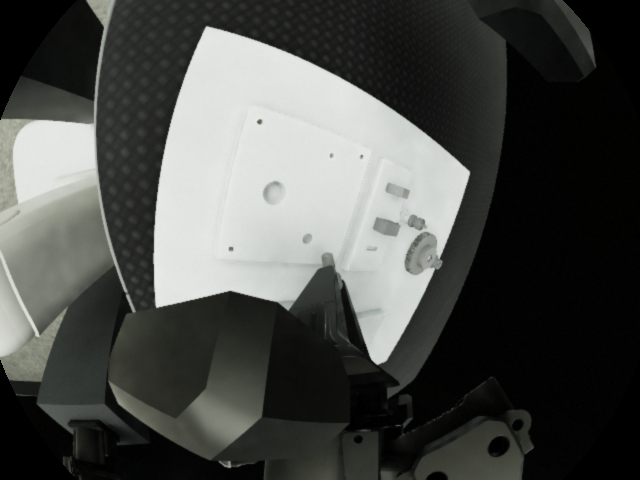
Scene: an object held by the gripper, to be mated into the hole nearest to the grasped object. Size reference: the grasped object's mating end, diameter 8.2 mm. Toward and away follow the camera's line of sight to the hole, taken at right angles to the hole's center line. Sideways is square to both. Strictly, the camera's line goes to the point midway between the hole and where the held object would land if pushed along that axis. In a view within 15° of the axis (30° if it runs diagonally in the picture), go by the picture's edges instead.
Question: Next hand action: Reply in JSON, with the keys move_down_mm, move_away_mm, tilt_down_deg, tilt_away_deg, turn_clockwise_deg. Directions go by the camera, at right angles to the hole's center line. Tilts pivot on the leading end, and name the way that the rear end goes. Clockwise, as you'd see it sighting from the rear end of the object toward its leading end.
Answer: {"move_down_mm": -0.7, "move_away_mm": 0.5, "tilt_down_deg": -27, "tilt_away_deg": 5, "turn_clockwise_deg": 0}
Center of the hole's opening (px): (307, 238)
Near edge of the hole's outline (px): (304, 236)
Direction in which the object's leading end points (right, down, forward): [-0.11, -0.65, 0.75]
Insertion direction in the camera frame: [-0.50, -0.38, 0.77]
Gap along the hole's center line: 32 mm
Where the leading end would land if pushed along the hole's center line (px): (306, 239)
